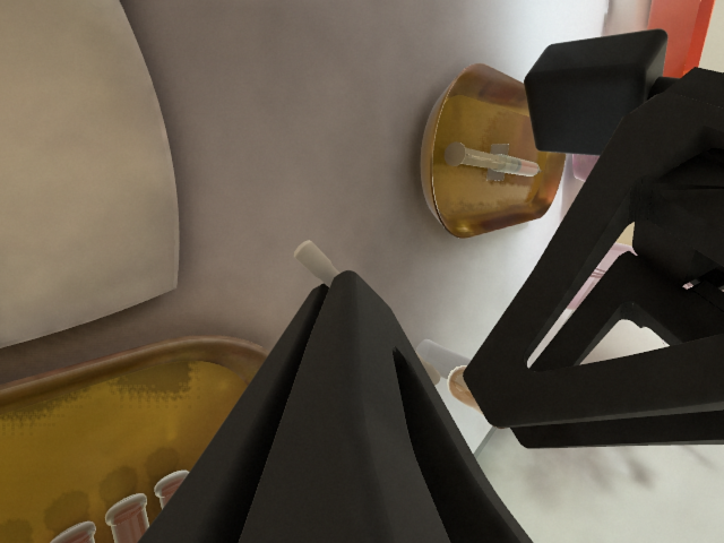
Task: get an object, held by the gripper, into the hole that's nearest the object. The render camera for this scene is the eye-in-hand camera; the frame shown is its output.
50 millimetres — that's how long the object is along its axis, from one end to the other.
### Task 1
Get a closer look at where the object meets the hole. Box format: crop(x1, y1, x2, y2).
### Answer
crop(380, 330, 500, 450)
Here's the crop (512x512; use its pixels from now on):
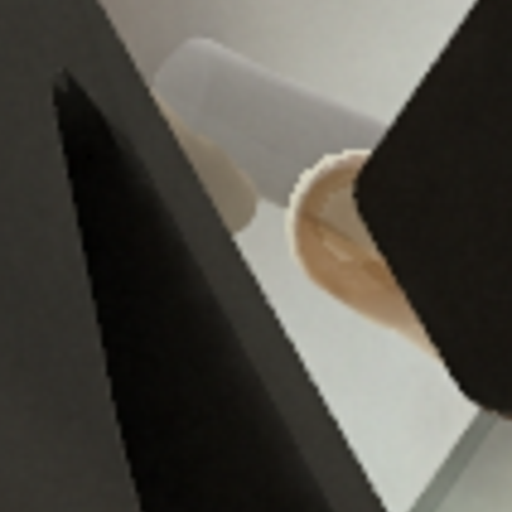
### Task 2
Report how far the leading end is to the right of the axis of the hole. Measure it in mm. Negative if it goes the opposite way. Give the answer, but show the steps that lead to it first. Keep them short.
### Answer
Leading end at [226, 204], hole at [358, 224]
Gap along the axis ≈ 10.0 mm
Pushed straight in, it lands at [291, 249]
Its miss has a component of 70.0 px to the left
Scale that way ≈ 15.63 px/mm
Offset = 70.0 / 15.63 = 4.5 mm
Answer: -4.5
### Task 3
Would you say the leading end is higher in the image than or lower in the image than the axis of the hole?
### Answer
Lower
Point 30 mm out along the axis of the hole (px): [138, 54]
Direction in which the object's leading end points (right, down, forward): [0.54, 0.60, 0.59]
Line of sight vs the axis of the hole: 24°
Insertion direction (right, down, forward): [0.56, 0.50, 0.67]
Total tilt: 8°
